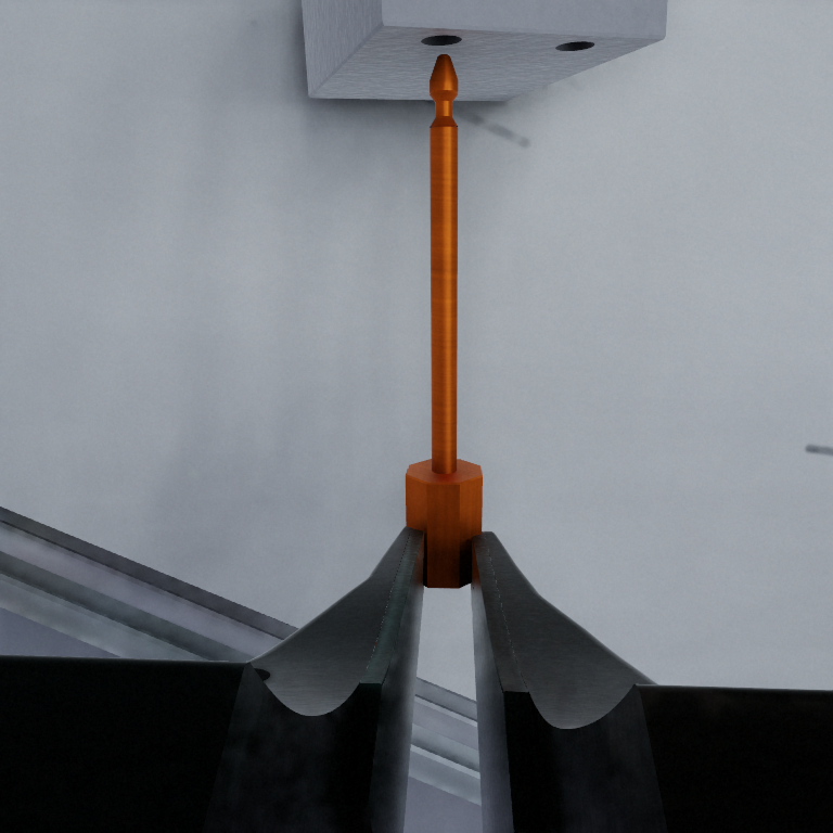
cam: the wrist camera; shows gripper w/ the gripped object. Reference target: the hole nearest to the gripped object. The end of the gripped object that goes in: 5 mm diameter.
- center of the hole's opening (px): [441, 40]
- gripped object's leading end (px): [443, 55]
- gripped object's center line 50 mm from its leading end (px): [444, 344]
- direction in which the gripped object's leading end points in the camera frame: [-0.01, -0.97, -0.25]
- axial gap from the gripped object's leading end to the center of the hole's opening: 1.6 mm
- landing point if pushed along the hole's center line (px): [443, 45]

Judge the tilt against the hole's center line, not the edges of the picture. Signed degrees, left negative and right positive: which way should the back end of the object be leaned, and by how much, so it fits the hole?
+2°

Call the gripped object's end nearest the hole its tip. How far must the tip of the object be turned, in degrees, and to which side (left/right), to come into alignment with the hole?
2 degrees, left

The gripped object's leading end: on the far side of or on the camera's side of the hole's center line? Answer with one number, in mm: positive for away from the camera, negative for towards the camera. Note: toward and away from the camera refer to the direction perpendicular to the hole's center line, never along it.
3.1

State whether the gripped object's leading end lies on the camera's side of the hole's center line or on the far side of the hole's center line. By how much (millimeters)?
far side, 3.1 mm

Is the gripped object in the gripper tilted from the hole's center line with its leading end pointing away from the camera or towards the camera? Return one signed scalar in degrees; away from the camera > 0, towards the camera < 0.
1
